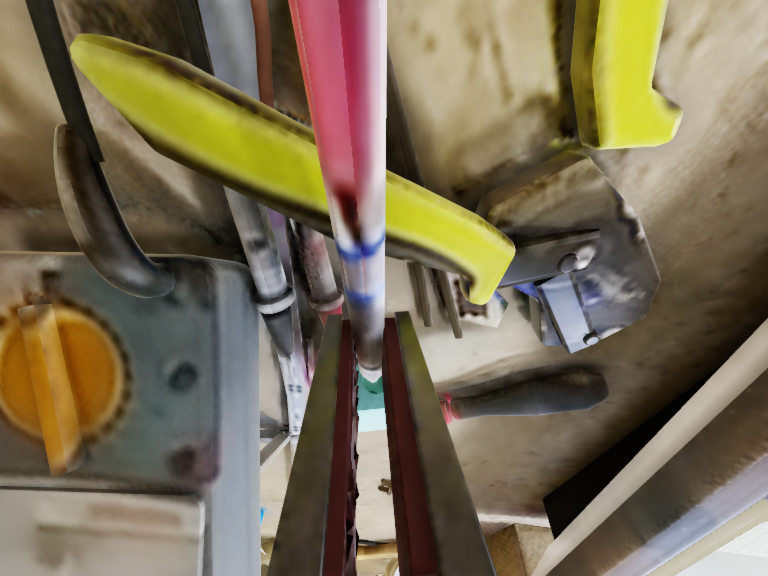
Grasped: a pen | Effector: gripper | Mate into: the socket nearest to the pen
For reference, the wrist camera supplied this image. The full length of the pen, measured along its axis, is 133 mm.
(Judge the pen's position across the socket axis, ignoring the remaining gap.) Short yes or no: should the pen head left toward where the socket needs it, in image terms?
No
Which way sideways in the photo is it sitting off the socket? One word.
left
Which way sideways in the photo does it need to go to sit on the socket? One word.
right
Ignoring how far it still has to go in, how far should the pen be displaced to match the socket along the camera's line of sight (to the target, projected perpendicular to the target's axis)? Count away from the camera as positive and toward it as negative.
+2.0 mm
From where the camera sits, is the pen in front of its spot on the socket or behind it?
in front
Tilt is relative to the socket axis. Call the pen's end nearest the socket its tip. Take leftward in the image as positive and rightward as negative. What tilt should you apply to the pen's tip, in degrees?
6°
